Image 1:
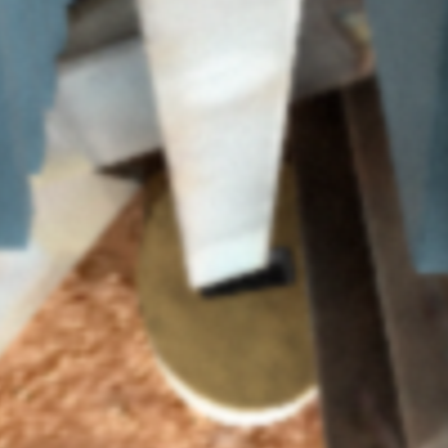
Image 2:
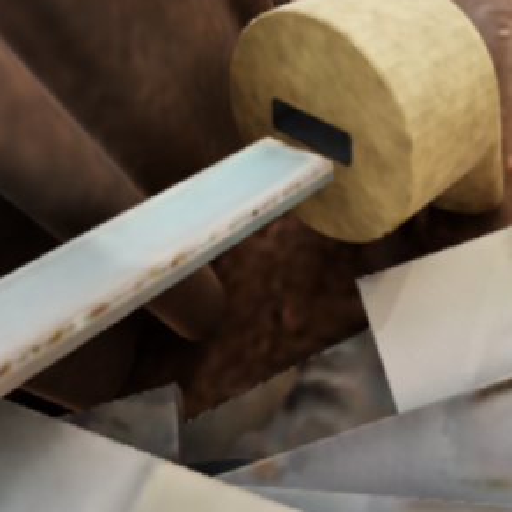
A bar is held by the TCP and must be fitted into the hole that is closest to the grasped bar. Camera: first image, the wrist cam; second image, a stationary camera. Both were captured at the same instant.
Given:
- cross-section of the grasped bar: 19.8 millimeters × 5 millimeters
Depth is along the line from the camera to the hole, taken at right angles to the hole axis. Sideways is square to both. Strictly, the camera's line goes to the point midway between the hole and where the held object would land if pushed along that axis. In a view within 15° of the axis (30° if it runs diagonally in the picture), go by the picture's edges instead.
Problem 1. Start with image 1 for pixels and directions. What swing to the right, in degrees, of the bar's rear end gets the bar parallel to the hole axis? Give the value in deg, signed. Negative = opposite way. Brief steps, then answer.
Leading end at [226, 266]
50 mm back along its center line: [225, 221]
If it were straight, that would be at [229, 215]
The difference has a component of 4.7 px to the left
At about 4.7 px/mm, that's 4.7 / 4.7 = 1.0 mm
Its rear end leans asin(1.0 / 50) = 1° that way, so its leading end points to the right
=> 1

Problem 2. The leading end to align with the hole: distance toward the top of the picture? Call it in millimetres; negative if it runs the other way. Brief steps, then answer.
Leading end at [226, 266], hole at [246, 272]
Gap along the axis ≈ 9.2 mm
Pushed straight in, it lands at [226, 274]
Its miss has a component of 2.0 px toward the bottom of the picture
Scale that way ≈ 4.55 px/mm
Offset = 2.0 / 4.55 = 0.4 mm
=> 0.4

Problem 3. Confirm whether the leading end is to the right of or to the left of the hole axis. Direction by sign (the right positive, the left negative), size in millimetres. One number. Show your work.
Leading end at [226, 266], hole at [246, 272]
Gap along the axis ≈ 9.2 mm
Pushed straight in, it lands at [226, 274]
Its miss has a component of 20.6 px to the left
Scale that way ≈ 3.89 px/mm
Offset = 20.6 / 3.89 = 5.3 mm
=> -5.3

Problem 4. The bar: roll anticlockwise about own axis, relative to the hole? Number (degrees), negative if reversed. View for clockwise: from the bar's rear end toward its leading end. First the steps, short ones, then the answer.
Across its leading end, its midline runs from [188, 278] to [264, 255]
Matched to the hole, that would run from [187, 272] to [265, 260]
So it's rolled about 7° anticlockwise
=> 7

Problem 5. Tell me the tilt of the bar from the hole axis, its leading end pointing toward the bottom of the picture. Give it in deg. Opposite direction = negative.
-1

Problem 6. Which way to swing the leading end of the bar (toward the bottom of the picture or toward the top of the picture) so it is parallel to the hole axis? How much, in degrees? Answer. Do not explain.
1 deg down
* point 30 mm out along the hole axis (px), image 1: [250, 244]
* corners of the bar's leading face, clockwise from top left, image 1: [185, 266], [261, 243], [267, 266], [190, 289]
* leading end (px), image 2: [298, 157]
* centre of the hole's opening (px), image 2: [310, 131]
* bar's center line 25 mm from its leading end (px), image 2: [206, 211]
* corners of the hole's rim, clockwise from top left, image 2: [274, 98], [348, 134], [347, 165], [275, 128]
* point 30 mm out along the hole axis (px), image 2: [204, 189]
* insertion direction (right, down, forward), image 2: [0.69, -0.35, 0.63]
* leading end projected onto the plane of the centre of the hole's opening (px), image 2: [327, 140]
